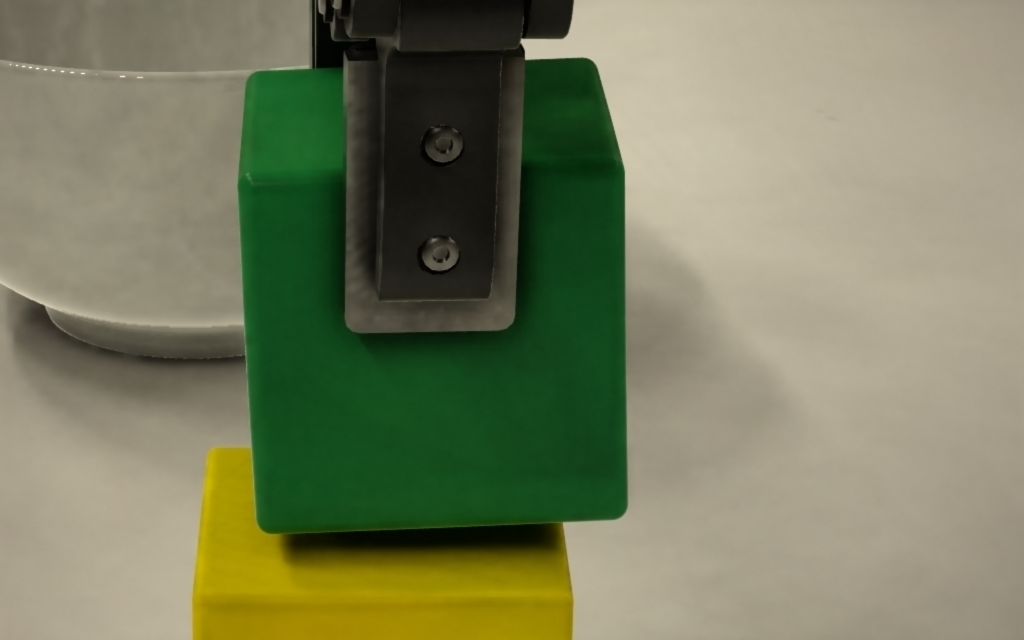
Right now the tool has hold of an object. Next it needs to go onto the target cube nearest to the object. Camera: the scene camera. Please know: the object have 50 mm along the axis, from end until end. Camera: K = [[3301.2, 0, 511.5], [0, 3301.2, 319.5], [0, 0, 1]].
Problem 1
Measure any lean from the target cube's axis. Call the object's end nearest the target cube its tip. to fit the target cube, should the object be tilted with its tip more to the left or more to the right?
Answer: left
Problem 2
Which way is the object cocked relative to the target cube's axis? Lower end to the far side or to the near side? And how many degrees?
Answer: 0.5° to the near side
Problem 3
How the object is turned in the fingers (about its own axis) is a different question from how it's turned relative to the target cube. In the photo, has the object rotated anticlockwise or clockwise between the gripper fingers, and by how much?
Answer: It has rotated 4.9° clockwise between the fingers.
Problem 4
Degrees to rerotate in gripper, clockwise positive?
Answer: -4.9°
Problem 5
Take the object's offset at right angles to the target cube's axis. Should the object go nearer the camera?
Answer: Yes
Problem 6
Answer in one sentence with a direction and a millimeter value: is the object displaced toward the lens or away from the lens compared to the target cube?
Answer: It is displaced 8 mm away from the lens.
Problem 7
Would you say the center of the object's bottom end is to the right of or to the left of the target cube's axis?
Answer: right
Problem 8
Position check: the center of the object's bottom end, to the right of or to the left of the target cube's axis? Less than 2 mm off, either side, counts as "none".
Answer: right
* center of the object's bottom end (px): (438, 460)
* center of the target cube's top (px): (381, 515)
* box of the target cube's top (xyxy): [189, 443, 575, 595]
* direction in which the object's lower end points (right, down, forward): [0.03, 0.94, 0.35]
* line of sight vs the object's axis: 67.1°
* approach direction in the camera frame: [-0.02, 0.93, 0.36]
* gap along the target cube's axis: 5 mm
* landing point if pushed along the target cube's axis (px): (437, 493)
